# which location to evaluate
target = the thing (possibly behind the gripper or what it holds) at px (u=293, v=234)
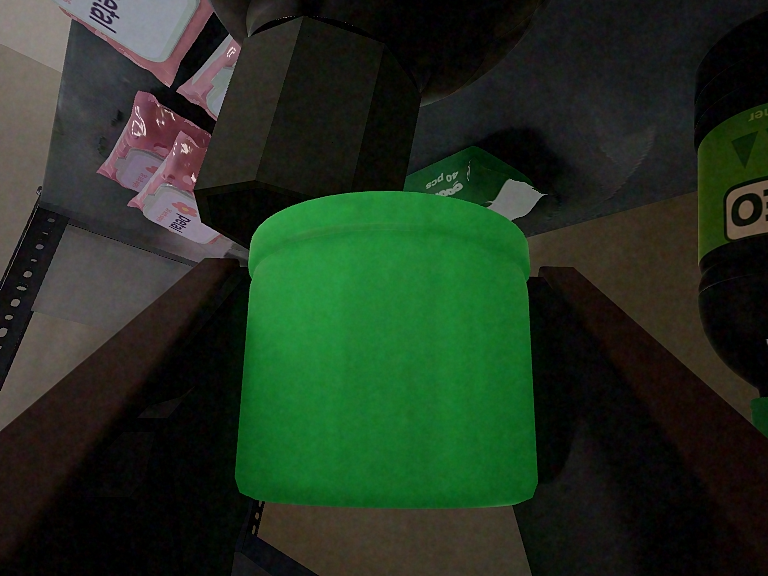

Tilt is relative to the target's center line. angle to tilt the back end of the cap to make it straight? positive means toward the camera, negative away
-3°

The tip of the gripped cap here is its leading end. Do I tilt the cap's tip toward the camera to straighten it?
Yes.

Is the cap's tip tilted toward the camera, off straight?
No.

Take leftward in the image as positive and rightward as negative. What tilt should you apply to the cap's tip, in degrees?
-9°

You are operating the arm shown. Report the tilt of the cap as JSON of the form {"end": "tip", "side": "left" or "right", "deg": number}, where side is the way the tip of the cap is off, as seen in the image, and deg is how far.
{"end": "tip", "side": "left", "deg": 9}

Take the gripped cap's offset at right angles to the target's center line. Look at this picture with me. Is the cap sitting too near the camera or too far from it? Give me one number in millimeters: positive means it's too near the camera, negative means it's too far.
+6.3 mm

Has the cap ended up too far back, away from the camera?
No

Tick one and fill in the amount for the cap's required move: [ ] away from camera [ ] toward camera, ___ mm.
Away from camera, 6.3 mm

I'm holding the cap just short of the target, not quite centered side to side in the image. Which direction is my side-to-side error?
Rightward.
